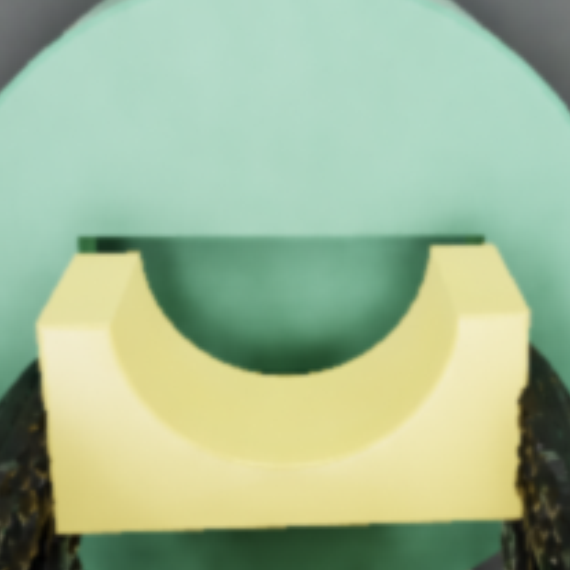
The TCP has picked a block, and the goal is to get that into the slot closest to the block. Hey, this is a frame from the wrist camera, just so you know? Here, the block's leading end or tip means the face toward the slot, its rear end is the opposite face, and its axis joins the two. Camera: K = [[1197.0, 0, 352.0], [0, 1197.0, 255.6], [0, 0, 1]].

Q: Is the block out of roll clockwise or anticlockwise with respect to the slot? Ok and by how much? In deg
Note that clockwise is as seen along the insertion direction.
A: 1 deg anticlockwise

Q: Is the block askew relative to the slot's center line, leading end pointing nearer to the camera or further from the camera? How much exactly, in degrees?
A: 1 deg further

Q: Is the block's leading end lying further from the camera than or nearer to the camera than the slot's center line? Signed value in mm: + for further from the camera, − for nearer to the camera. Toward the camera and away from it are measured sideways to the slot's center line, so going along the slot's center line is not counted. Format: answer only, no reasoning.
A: -1.9

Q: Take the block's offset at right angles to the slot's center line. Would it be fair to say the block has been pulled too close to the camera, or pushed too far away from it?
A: pulled
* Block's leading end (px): (288, 339)
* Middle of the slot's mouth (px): (283, 328)
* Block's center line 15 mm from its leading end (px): (288, 382)
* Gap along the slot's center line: 8.9 mm
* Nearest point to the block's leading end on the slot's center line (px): (283, 352)
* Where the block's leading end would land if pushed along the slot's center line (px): (287, 316)
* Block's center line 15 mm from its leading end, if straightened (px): (289, 383)
